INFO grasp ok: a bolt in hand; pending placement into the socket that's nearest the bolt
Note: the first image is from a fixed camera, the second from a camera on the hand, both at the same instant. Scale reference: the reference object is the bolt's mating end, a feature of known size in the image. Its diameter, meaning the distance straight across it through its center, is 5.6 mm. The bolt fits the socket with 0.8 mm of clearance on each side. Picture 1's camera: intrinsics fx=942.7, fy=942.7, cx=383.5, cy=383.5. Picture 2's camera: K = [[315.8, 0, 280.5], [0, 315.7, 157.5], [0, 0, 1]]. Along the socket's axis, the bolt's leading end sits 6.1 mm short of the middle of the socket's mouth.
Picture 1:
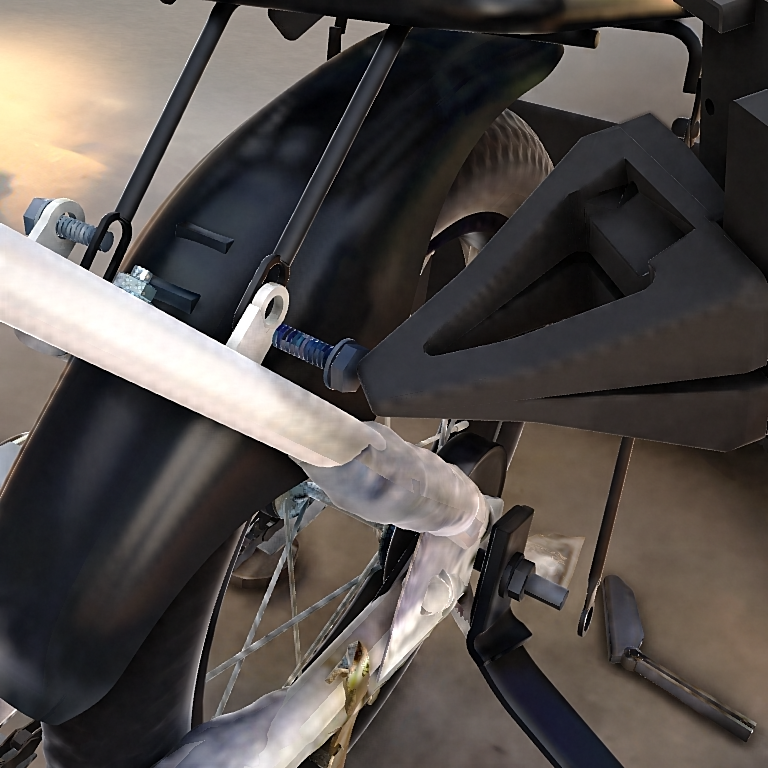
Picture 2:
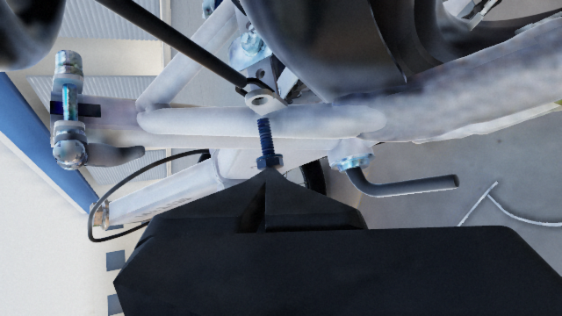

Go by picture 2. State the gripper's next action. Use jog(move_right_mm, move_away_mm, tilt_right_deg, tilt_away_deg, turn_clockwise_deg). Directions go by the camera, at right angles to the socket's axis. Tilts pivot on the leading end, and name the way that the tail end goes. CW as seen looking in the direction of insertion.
jog(0.1, -6.4, 1, -4, 0)
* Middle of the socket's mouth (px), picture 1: (274, 310)
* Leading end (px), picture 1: (280, 335)
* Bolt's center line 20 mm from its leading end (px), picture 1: (350, 368)
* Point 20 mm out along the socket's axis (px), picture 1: (346, 337)
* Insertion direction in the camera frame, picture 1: [-0.86, -0.34, 0.38]
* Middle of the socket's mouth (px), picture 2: (259, 101)
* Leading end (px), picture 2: (262, 120)
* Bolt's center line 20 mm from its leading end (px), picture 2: (270, 164)
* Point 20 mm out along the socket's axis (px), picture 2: (267, 145)
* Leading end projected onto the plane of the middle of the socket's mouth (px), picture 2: (260, 107)
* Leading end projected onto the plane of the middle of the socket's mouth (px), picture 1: (258, 327)

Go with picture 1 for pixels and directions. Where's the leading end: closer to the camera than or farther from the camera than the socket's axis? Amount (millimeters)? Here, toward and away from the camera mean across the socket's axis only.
Closer, 4 mm

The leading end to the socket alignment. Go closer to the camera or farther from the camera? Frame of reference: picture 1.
Farther
